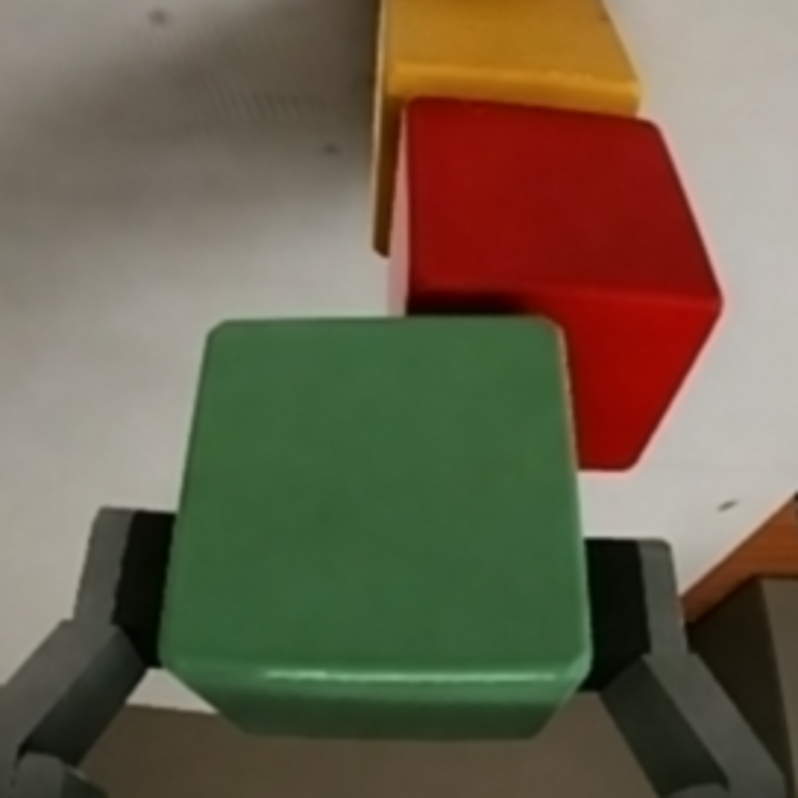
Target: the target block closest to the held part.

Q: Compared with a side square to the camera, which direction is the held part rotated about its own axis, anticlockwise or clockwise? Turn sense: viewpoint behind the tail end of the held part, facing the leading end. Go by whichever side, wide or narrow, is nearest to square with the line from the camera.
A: Anticlockwise
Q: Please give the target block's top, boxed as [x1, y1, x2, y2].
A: [384, 281, 732, 476]
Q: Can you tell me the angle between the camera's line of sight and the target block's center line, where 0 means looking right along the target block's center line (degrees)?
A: 54°
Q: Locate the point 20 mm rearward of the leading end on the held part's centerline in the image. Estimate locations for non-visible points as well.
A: [386, 525]
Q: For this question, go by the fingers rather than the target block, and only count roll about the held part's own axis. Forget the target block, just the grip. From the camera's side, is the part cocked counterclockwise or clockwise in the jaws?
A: counterclockwise
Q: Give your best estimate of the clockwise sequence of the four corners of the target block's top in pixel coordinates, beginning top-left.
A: [407, 281], [732, 305], [634, 476], [384, 468]
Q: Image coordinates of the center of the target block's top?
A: [542, 395]
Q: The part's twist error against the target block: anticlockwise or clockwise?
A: The twist error is anticlockwise.
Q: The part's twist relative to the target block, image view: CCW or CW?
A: CCW
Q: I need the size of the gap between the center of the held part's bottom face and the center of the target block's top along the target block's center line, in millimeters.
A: 2.3 mm
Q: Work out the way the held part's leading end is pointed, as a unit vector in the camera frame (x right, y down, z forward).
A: [0.03, -0.86, 0.51]
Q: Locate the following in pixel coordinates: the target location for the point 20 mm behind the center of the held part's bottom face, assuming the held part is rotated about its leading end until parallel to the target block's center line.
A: [389, 521]
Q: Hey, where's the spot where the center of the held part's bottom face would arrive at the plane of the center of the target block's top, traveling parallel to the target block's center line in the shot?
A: [389, 394]
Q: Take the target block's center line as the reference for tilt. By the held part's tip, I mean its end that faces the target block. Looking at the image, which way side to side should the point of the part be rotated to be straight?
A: Left
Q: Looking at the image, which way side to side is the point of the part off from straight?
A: Right
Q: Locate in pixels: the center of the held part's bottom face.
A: [389, 406]
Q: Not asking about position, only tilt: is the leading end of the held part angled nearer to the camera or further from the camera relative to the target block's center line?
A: Nearer
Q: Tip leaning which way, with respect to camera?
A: Toward the camera.
